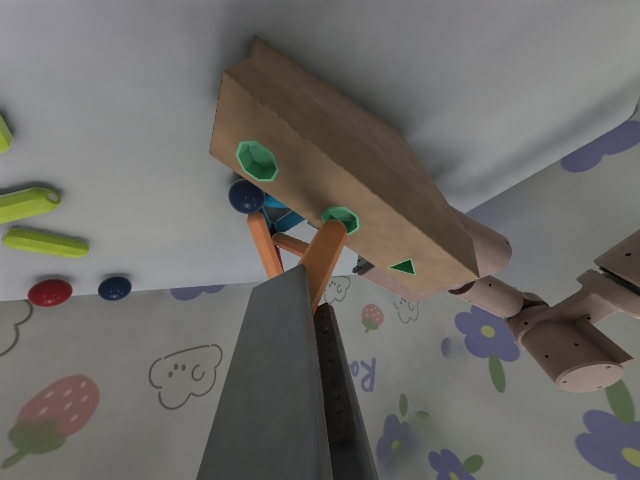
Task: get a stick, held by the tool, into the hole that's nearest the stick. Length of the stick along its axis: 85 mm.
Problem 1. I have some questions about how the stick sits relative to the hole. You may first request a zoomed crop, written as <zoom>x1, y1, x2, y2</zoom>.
<zoom>250, 170, 380, 300</zoom>
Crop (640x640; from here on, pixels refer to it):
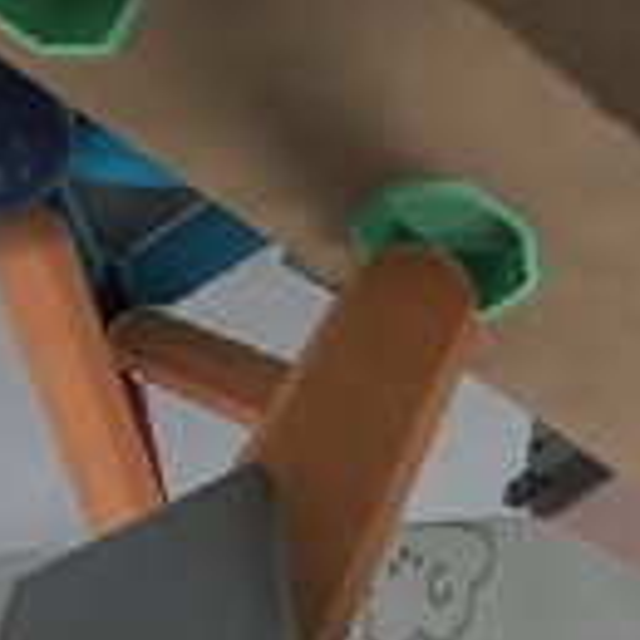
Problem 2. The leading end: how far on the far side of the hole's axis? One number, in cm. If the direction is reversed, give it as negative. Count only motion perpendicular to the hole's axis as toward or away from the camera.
0.23
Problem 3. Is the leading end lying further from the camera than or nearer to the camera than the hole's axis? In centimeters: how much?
0.23 cm further
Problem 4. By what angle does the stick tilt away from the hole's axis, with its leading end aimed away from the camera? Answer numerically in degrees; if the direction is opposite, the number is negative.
7
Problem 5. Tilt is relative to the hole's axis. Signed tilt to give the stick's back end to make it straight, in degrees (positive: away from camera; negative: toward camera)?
+7°
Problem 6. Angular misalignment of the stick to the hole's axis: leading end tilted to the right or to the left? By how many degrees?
6° right
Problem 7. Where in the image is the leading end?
(427, 277)
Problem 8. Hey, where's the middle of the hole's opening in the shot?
(443, 253)
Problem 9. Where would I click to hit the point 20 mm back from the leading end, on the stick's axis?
(375, 377)
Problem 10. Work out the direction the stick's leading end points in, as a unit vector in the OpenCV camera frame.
[0.36, -0.64, 0.68]
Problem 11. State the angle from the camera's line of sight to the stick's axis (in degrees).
42
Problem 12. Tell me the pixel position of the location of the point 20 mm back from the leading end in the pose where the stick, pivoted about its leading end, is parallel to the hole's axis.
(388, 395)
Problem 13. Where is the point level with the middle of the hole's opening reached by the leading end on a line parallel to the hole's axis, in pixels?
(432, 262)
